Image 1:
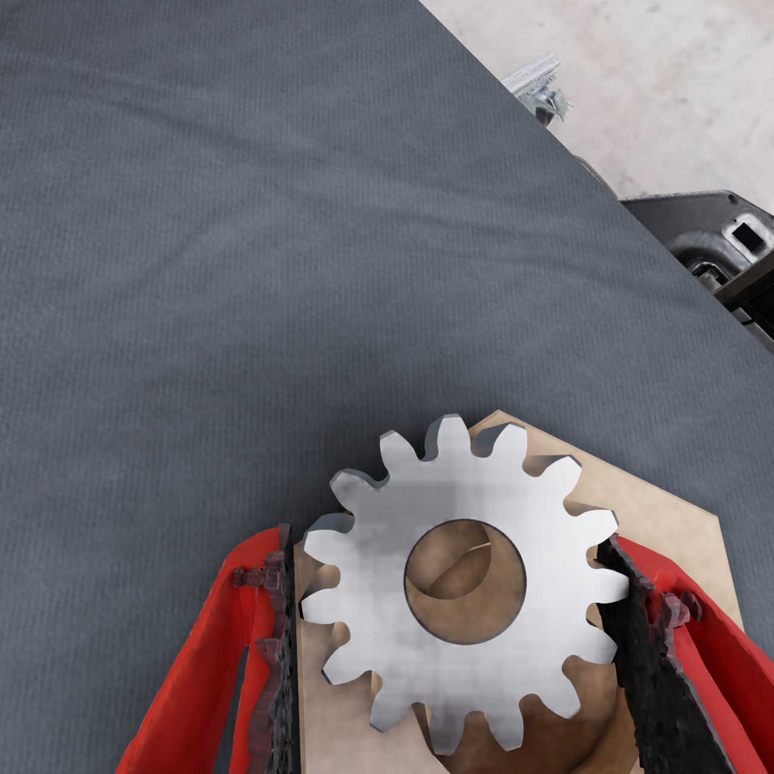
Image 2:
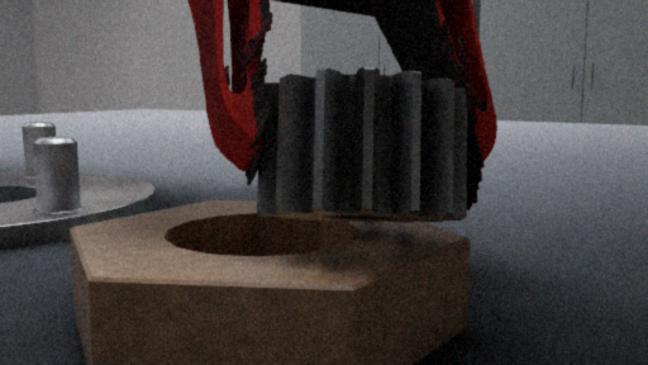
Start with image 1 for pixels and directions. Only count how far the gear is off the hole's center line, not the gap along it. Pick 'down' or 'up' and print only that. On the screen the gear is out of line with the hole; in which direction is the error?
up
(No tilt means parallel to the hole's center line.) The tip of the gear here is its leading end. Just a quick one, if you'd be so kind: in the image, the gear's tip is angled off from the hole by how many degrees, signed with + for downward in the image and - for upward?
-13°
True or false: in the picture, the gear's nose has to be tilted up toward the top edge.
False
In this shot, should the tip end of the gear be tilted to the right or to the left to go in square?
It should be tilted to the left.
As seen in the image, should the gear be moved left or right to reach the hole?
Right
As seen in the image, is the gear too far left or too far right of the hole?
Too far left
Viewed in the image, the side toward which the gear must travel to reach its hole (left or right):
Right
